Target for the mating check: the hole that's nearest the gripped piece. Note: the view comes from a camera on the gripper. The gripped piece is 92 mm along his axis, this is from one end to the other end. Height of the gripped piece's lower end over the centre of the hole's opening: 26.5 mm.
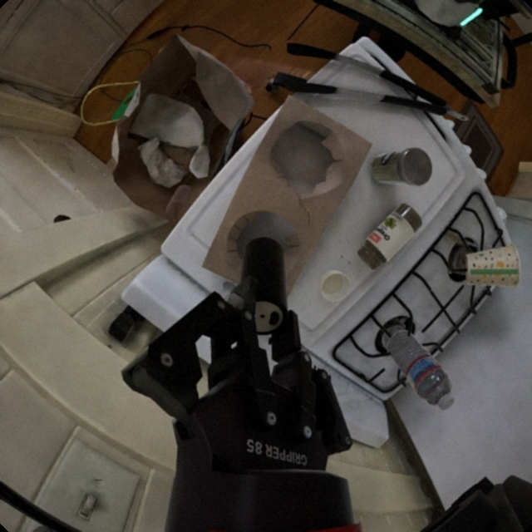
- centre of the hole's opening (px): (263,247)
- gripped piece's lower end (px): (263,255)
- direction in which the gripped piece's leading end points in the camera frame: [0.01, -0.52, 0.86]
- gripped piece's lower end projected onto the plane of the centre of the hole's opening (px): (263,248)
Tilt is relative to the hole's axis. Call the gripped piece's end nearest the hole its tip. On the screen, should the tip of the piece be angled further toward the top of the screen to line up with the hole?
No
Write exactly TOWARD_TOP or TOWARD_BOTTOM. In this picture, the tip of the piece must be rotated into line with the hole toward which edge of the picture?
TOWARD_BOTTOM
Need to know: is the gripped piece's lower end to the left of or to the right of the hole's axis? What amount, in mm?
left, 0.1 mm
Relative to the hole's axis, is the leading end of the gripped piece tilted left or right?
right
